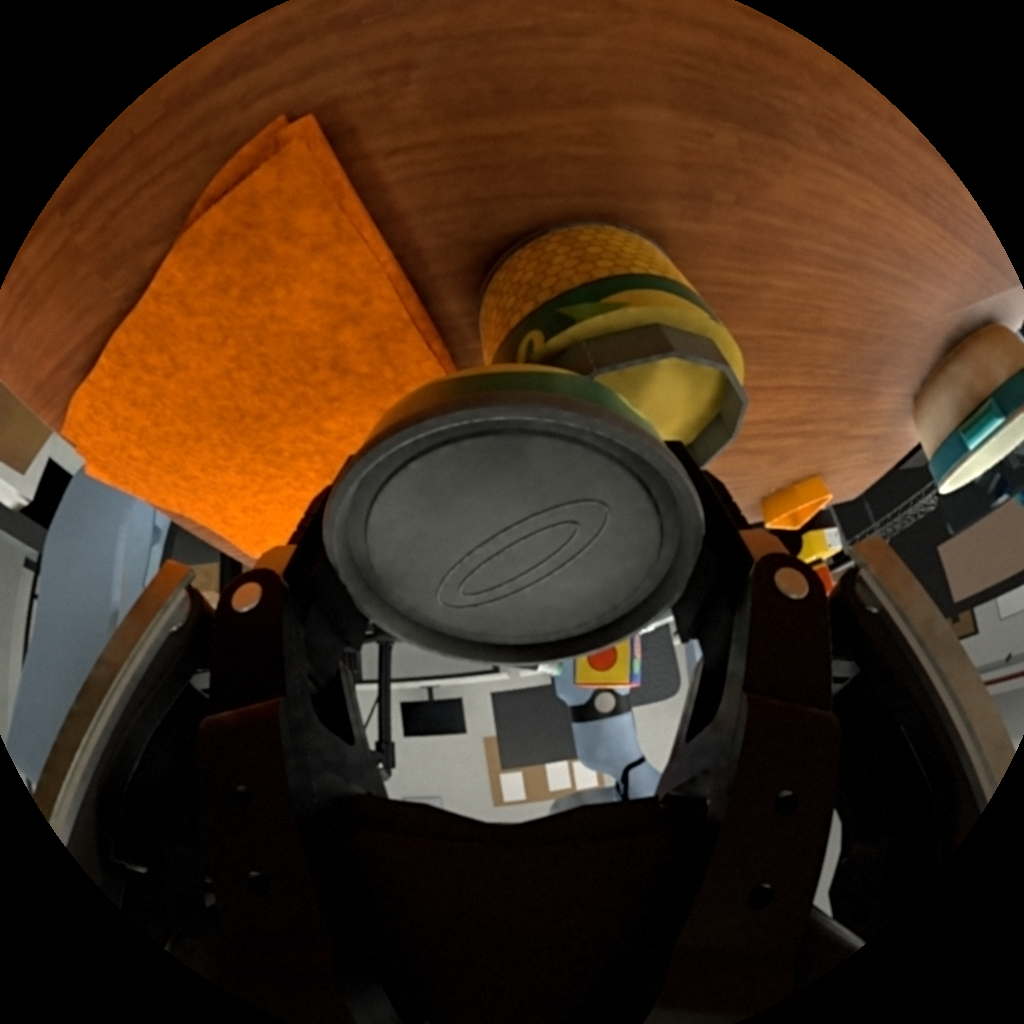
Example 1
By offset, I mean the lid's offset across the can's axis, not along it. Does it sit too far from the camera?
No.
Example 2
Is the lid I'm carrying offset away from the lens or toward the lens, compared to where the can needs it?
It's offset toward the lens.
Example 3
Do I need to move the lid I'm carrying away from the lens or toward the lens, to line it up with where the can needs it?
I need to move it away from the lens.
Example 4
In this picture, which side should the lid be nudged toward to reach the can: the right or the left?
It should be nudged toward the right.
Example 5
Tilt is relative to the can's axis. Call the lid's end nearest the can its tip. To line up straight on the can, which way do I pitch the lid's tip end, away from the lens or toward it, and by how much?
Toward the lens, 23°
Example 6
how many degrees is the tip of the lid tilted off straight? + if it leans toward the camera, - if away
-23°
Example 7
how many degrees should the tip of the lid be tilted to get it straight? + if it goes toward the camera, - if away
+23°
